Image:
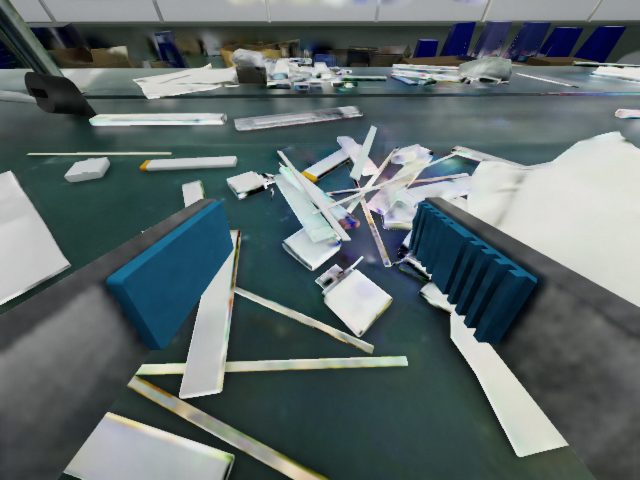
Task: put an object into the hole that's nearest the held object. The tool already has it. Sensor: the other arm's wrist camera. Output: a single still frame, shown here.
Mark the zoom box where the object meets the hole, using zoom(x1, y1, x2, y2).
zoom(0, 60, 100, 160)
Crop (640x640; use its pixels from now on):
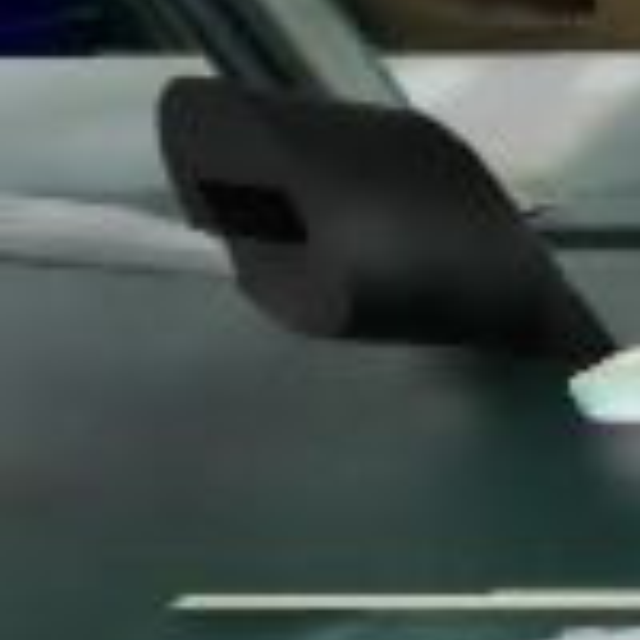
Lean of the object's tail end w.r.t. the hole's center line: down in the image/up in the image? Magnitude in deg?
1° up
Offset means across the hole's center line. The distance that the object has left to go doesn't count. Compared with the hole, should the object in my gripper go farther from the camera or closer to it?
It should go farther from the camera.
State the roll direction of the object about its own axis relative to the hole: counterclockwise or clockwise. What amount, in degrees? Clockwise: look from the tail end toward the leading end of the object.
8° clockwise
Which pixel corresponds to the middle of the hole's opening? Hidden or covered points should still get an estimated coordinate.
(253, 212)
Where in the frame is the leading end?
(179, 245)
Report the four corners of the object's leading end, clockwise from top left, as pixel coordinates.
(118, 205), (223, 240), (241, 286), (137, 251)
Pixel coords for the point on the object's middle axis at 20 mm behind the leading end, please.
(79, 235)
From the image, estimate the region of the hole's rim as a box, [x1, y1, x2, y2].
[198, 180, 308, 245]
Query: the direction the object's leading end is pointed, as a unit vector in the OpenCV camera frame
[0.26, -0.44, 0.86]
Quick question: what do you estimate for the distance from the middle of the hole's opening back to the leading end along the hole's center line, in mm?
27
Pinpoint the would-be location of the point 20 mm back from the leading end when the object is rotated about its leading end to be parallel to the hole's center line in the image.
(79, 237)
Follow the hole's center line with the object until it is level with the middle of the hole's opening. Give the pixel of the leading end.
(302, 256)
